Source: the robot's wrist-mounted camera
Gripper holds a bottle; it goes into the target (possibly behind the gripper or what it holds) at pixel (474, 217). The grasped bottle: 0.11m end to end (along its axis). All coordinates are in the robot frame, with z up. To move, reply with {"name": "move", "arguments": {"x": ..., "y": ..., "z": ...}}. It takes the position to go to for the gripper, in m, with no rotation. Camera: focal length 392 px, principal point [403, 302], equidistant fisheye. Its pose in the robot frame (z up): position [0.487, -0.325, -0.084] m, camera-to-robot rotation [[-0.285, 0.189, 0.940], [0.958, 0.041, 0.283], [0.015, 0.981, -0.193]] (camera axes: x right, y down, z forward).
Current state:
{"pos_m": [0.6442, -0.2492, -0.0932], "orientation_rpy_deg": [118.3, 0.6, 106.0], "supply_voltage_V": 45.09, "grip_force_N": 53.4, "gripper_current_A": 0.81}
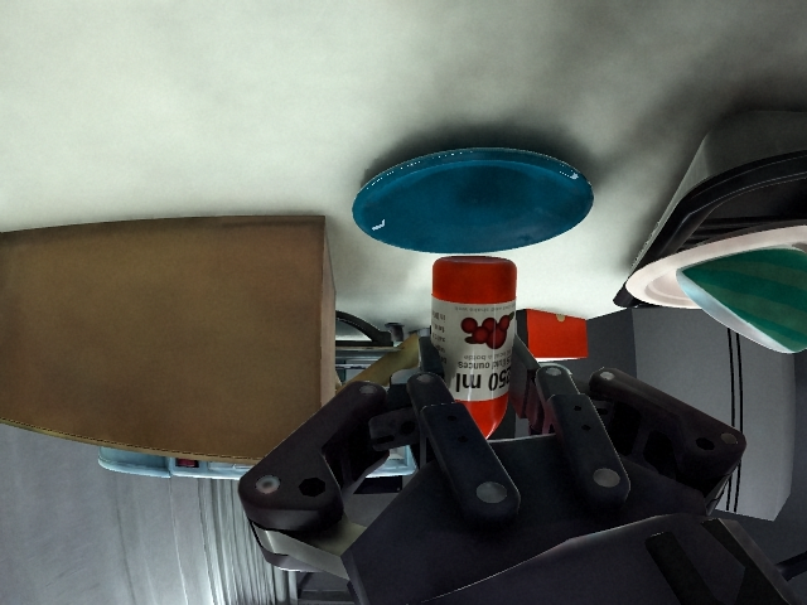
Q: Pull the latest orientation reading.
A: [118.3, 0.6, 106.0]
